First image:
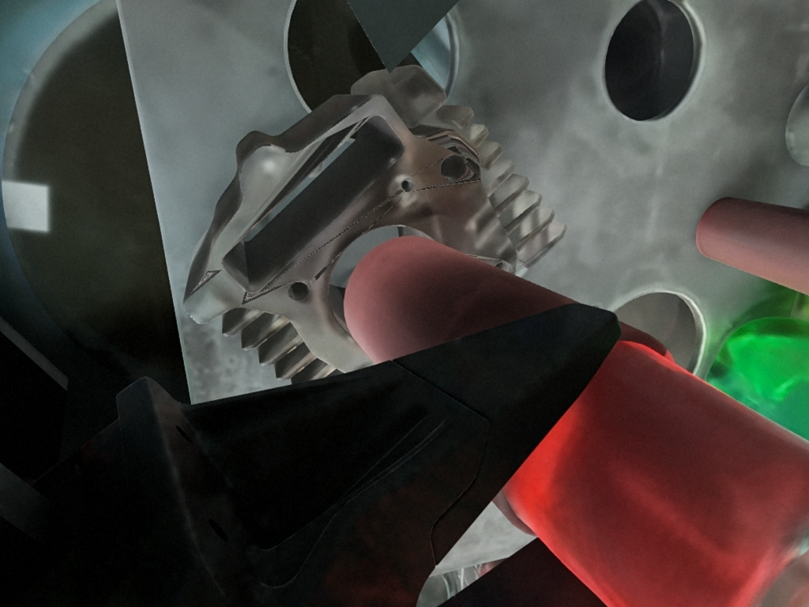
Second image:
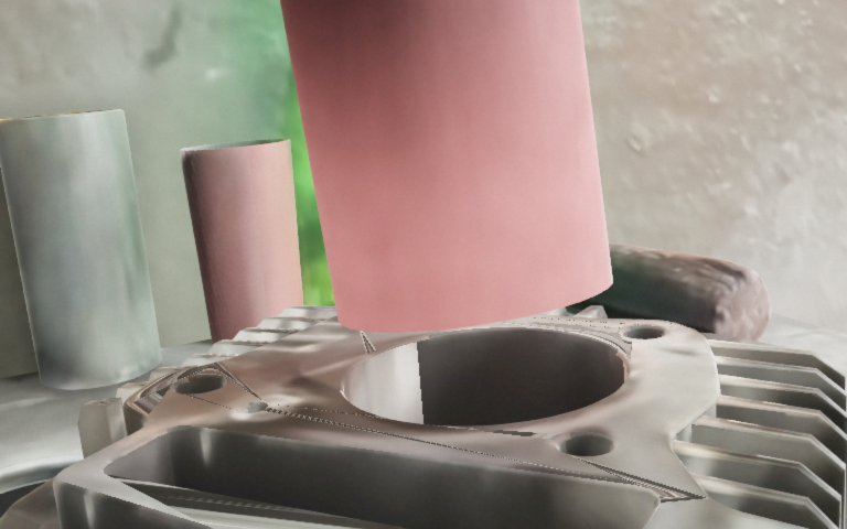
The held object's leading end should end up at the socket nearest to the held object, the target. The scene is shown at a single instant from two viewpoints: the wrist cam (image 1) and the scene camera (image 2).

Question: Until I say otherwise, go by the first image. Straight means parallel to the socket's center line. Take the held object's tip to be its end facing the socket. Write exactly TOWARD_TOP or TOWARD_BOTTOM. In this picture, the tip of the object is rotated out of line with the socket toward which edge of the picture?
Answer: TOWARD_BOTTOM
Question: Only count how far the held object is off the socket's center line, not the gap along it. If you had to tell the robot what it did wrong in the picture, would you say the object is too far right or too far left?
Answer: I'd say it's too far right.
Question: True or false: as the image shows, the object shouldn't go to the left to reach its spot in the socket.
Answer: False
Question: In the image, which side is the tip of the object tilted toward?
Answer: Left
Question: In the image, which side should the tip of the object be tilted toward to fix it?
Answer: Right
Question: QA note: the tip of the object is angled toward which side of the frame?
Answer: Left
